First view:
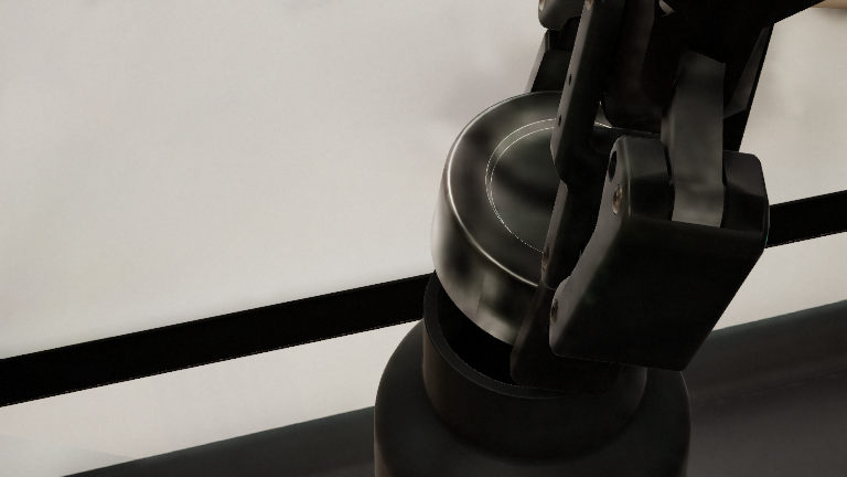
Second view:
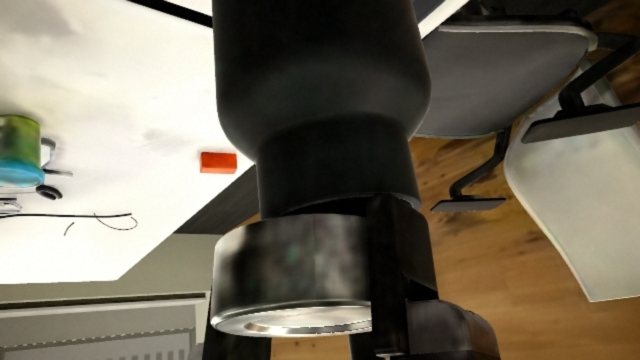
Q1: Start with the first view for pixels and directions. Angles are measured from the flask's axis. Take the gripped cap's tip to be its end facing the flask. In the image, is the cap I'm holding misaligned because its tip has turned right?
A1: No

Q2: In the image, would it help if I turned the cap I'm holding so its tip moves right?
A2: Yes

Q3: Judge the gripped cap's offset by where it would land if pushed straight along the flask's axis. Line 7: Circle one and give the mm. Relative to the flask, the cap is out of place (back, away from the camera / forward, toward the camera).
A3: Back, away from the camera, 9 mm

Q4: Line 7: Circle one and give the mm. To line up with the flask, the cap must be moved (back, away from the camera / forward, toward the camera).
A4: Forward, toward the camera, 9 mm

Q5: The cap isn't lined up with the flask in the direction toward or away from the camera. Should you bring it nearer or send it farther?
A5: Nearer

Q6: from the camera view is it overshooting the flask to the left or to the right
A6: to the right

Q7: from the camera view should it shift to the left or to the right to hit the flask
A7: to the left

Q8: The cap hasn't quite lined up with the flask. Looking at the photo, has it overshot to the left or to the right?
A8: It has overshot to the right.
